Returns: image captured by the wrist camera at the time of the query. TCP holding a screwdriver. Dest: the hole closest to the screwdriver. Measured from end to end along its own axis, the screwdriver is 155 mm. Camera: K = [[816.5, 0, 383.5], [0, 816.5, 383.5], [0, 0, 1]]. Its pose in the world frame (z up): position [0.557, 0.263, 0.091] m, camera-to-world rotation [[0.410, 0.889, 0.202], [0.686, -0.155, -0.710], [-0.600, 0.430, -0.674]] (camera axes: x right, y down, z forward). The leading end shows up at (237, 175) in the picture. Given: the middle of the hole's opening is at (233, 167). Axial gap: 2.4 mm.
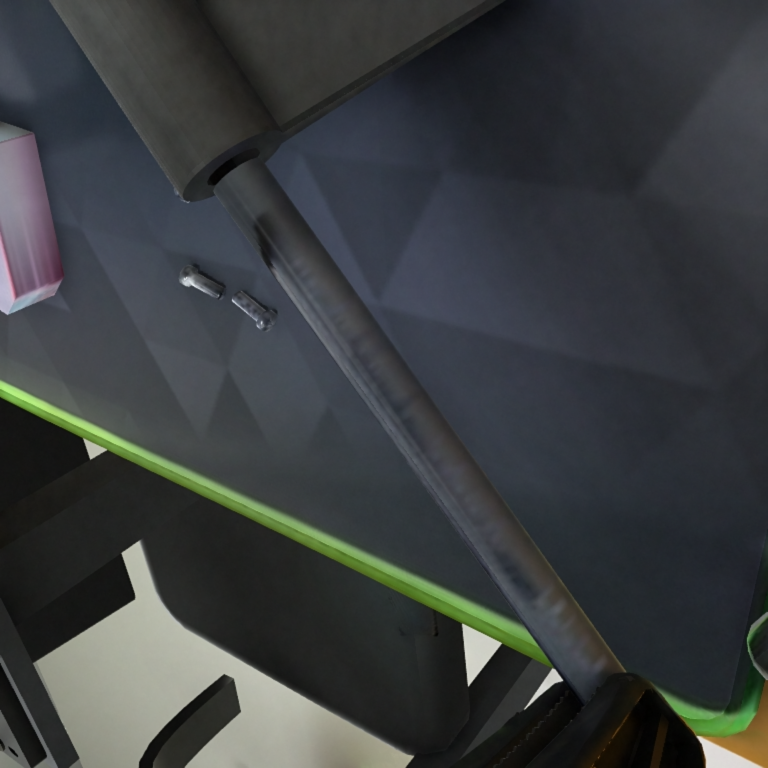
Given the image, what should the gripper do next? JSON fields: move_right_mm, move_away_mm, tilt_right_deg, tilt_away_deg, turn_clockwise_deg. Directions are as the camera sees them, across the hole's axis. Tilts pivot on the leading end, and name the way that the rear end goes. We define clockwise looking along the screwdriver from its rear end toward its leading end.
{"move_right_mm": 0.2, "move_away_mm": 4.7, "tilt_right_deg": -2, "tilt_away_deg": 0, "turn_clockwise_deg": 0}
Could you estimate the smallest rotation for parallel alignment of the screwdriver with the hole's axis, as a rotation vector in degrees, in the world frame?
[0, -2, -1]
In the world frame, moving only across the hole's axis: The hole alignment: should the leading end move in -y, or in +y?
-y
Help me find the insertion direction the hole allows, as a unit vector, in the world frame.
[-0.97, -0.22, 0.00]
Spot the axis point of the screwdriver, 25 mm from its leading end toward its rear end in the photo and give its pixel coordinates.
(356, 341)
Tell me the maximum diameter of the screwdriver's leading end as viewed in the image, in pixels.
58
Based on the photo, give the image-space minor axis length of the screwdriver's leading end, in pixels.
15
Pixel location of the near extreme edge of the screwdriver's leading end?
(232, 168)
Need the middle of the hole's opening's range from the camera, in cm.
11.0 cm
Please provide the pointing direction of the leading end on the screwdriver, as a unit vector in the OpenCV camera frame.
[-0.58, -0.81, -0.05]
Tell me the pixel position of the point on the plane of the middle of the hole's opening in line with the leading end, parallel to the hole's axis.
(226, 159)
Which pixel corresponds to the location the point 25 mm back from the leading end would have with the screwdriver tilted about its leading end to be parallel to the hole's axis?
(350, 345)
